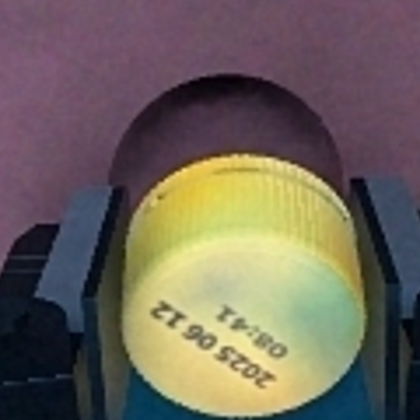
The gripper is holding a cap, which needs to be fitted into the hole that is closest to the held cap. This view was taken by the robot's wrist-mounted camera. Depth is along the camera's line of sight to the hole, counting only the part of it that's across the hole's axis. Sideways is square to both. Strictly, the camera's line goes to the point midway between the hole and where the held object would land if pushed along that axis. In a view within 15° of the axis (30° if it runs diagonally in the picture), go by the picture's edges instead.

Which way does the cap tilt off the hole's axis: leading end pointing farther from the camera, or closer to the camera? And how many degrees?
closer, 17°
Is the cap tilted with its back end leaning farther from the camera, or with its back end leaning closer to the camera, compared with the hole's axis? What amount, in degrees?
farther, 17°
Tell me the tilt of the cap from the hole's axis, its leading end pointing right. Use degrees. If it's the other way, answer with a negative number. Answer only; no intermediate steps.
13
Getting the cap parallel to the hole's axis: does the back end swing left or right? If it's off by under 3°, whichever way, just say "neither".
right
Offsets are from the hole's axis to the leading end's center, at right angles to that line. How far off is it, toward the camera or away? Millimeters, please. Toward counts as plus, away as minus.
-4.0 mm
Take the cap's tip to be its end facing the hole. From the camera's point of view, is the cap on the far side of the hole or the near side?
The far side
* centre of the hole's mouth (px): (227, 192)
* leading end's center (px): (241, 251)
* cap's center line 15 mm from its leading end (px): (243, 325)
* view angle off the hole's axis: 15°
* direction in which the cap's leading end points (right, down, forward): [-0.04, -0.57, 0.82]
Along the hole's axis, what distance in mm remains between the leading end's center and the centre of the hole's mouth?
Unclear when looking along the axis: about 14 to 32 mm. A look from the side would help.
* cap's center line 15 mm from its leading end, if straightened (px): (256, 286)
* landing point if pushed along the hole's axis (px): (228, 220)
